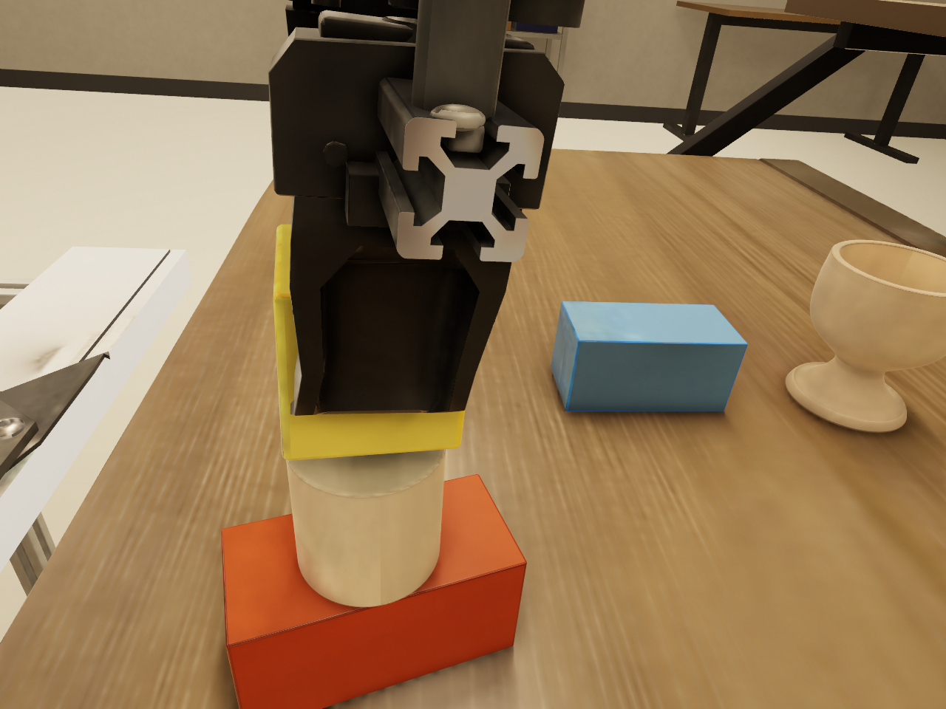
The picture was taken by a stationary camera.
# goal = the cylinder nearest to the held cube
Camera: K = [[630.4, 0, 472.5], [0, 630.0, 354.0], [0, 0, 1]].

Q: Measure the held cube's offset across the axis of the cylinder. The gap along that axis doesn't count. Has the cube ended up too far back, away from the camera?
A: Yes
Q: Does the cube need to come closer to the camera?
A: Yes.
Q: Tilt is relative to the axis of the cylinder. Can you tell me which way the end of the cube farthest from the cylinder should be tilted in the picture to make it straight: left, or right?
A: Left
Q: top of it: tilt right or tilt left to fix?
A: left
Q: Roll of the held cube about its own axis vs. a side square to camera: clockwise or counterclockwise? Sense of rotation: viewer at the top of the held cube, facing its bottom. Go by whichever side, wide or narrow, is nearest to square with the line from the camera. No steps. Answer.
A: counterclockwise
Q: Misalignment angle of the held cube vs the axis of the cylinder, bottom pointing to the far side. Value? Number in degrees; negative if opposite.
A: -1
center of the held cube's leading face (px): (366, 404)
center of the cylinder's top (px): (367, 438)
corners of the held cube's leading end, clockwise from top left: (284, 364), (430, 359), (462, 450), (282, 463)
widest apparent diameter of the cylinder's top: 161 px
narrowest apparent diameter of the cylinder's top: 102 px
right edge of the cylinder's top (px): (446, 435)
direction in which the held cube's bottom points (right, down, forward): [-0.11, 0.86, 0.51]
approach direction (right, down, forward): [-0.07, 0.84, 0.53]
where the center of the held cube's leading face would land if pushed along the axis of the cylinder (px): (367, 436)
